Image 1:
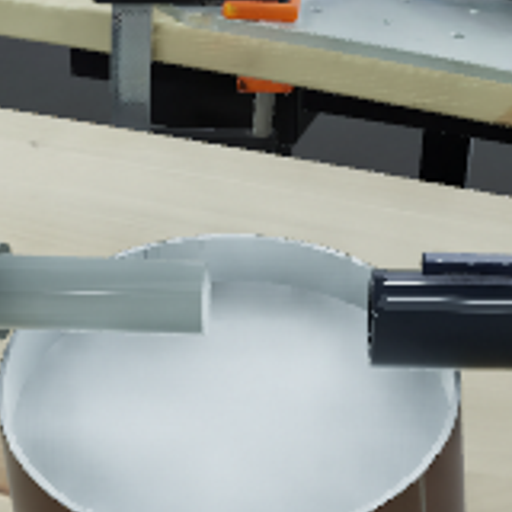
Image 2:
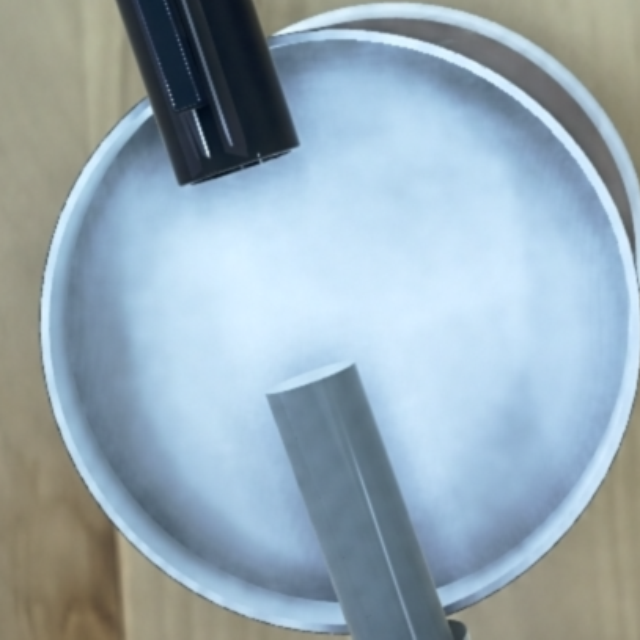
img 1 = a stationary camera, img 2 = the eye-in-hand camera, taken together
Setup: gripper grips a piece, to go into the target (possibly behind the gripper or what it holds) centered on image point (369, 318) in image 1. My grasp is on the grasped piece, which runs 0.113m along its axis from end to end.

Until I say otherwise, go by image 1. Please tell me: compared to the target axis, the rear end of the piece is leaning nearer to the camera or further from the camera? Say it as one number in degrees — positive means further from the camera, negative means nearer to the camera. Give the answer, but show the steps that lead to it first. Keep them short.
If it were straight, the piece would be seen about 97° from end-on
It's seen about 95° from end-on
Its rear end leans 97 - 95 = 2° nearer to the camera, so its leading end points further from the camera
Answer: -2

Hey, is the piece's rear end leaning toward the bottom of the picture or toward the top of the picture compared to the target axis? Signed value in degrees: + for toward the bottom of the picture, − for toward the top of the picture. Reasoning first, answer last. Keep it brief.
Leading end at [206, 298]
20 mm back along its center line: [52, 292]
If it were straight, that would be at [53, 293]
The difference has a component of 0.2 px toward the top of the picture
At about 8.34 px/mm, that's 0.2 / 8.34 = 0.0 mm
Its rear end leans asin(0.0 / 20) = 0° that way
Answer: 0

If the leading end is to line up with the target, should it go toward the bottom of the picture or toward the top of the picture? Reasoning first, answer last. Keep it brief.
Leading end at [206, 298], target at [369, 318]
Gap along the axis ≈ 20.7 mm
Pushed straight in, it lands at [370, 303]
Its miss has a component of 14.7 px toward the top of the picture
Scale that way ≈ 8.09 px/mm
Offset = 14.7 / 8.09 = 1.8 mm
Answer: down
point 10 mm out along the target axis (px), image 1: [291, 316]
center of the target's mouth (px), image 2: [240, 167]
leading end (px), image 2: [310, 376]
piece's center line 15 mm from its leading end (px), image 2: [363, 529]
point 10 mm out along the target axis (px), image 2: [274, 266]
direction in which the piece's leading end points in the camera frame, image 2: [-0.33, -0.94, 0.03]
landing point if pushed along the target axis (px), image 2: [239, 167]

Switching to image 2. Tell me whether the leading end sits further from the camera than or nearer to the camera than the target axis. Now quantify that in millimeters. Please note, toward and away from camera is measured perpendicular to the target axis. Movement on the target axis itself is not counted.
nearer, 2.5 mm

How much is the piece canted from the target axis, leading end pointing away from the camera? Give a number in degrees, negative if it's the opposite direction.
1

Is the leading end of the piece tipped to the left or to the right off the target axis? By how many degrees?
left, 1°
